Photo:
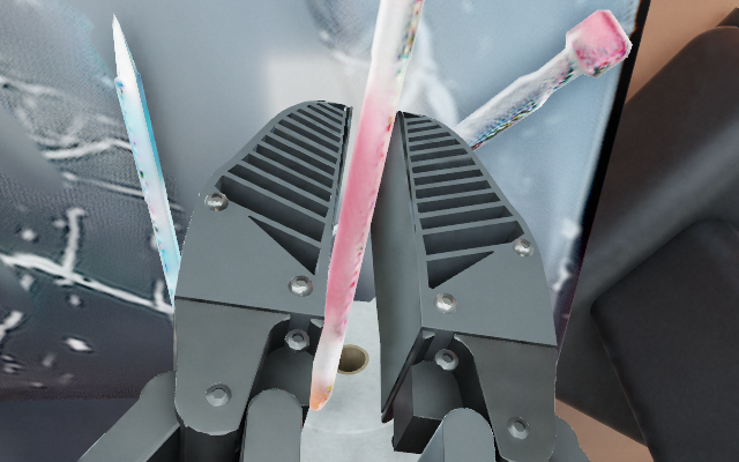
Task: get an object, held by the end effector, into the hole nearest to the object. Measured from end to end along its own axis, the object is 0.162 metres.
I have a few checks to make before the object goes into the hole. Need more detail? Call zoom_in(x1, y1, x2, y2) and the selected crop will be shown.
zoom_in(210, 262, 410, 462)
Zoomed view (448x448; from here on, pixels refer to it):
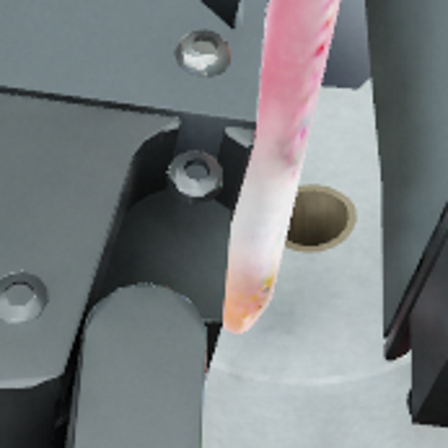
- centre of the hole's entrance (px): (311, 217)
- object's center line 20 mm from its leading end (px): (262, 195)
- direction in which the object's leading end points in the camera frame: [-0.19, 0.85, 0.49]
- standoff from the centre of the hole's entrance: 4.8 mm
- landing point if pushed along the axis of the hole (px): (237, 345)
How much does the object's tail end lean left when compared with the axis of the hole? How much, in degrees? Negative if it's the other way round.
-12
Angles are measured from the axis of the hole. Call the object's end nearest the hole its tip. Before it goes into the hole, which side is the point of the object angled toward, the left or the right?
It's angled toward the left.
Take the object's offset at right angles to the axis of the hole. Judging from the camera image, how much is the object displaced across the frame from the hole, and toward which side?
10.4 mm toward the left
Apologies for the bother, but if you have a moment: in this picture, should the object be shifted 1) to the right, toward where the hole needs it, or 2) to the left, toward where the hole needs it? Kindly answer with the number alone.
1
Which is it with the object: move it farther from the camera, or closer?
Move it farther from the camera, 20.0 mm.
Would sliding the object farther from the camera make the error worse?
No
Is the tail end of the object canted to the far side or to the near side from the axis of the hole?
far side
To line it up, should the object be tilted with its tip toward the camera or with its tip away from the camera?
Tilt it 6° with its tip away from the camera.
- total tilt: 13 deg
